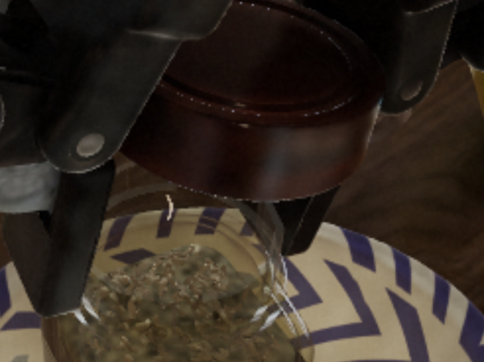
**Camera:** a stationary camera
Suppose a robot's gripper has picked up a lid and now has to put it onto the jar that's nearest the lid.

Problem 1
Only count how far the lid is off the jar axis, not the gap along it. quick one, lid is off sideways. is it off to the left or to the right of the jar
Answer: to the right
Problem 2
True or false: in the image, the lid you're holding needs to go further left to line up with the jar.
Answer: True
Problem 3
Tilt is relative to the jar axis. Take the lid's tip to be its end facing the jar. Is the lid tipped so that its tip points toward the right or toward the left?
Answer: Its tip points toward the left.
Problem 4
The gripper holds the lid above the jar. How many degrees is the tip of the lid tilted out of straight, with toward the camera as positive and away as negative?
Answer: +5.3°
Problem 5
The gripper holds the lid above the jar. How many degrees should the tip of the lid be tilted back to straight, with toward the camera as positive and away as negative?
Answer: -5.3°
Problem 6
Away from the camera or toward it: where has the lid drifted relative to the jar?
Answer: Toward it
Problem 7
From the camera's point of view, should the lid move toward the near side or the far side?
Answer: Toward the far side.
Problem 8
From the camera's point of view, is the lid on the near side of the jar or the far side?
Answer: The near side.
